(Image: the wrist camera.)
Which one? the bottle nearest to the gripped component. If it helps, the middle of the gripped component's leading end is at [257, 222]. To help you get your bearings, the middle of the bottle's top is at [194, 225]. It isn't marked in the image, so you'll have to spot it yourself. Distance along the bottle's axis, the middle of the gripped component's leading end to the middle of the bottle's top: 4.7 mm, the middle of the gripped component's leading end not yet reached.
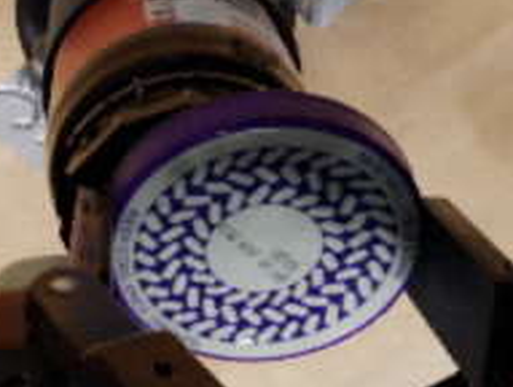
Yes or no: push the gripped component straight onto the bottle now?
No. Swing the gripped component's rear end 5° toward the viewer, pivoting on its leading end. Move the gripped component 13.4 mm to the left and 0.8 mm away from the viewer. Then guide it straight on.
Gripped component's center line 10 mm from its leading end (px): [265, 254]
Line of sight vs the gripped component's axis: 41°
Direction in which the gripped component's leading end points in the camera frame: [-0.01, -0.49, 0.87]
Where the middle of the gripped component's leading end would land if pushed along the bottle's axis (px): [254, 209]
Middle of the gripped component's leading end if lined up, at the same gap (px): [197, 238]
